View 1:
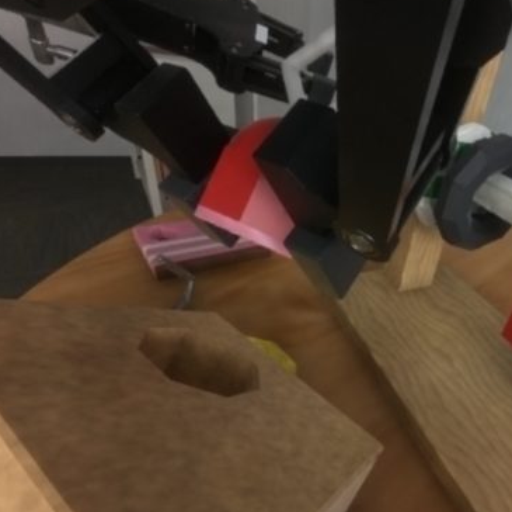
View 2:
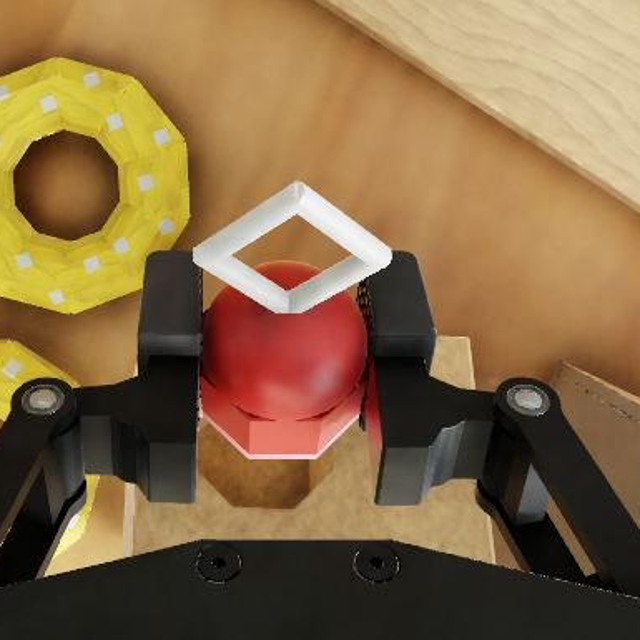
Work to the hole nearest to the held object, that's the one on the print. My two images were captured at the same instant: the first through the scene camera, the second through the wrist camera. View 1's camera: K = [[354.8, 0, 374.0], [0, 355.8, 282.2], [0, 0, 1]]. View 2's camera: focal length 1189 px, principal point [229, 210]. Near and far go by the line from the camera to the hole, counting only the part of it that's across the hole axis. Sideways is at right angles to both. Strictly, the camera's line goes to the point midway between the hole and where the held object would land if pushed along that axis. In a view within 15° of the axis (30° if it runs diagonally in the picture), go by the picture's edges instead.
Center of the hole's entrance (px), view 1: [205, 358]
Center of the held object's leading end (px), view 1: [255, 242]
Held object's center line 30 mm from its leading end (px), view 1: [319, 99]
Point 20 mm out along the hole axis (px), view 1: [254, 271]
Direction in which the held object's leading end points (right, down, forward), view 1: [-0.41, 0.91, -0.02]
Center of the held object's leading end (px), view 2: [280, 386]
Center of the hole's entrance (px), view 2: [261, 437]
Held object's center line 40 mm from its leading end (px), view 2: [294, 231]
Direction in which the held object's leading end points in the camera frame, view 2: [0.00, 0.56, 0.83]
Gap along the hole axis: 25 mm
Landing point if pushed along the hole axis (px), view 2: [253, 450]
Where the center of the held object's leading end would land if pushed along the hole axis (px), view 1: [191, 355]
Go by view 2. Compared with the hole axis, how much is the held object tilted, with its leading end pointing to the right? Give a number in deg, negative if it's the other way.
8
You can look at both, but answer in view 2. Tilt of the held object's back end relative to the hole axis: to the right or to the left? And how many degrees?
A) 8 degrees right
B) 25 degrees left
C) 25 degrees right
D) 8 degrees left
D
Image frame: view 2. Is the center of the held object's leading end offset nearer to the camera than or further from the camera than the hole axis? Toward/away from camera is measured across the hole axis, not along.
Nearer
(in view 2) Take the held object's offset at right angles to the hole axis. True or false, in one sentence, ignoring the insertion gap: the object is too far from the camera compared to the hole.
False, it is not too far from the camera.
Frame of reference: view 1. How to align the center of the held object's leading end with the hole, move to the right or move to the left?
Right
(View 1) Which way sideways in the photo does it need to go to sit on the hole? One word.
right
